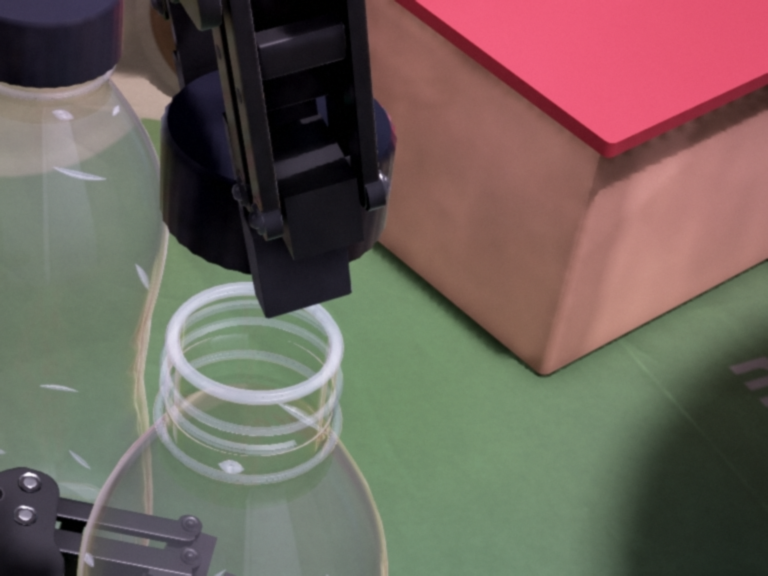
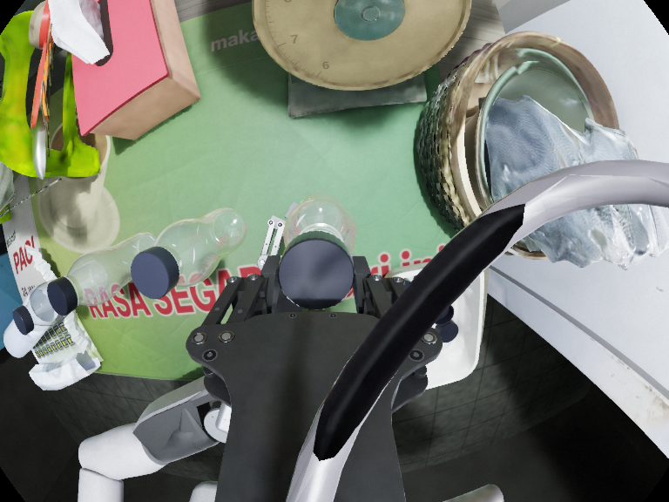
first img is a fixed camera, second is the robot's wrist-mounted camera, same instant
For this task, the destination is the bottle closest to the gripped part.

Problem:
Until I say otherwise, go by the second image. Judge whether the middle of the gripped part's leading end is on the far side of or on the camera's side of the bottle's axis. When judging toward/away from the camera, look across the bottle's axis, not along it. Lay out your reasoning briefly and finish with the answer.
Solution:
The second image: leading end at (316, 265), bottle at (319, 254)
The first image: leading end at (274, 206), bottle at (255, 336)
Let g be the gap along the axis, d the offset away from the second image's camera, and s the offset to the right in the second image
s ≈ -1.8 mm
In the second image it looks 5.9 mm out along the axis: 0.27 g + 0.96 d + 0.02 s = 5.9
In the first image it looks 23.3 mm out along the axis: 0.75 g - 0.2 d - 0.63 s = 23.3
Solving: g = 29.0 mm, d = -2.0 mm
Final answer: Camera's side
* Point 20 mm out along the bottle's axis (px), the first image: (262, 252)
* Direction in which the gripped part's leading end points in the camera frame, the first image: [-0.10, 0.77, 0.63]
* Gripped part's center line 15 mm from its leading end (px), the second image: (316, 274)
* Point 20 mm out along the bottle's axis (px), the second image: (319, 263)
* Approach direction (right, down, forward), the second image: [-0.05, -0.26, 0.97]
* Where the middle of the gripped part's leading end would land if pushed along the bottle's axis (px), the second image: (317, 251)
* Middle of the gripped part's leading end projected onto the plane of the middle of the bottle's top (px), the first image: (262, 328)
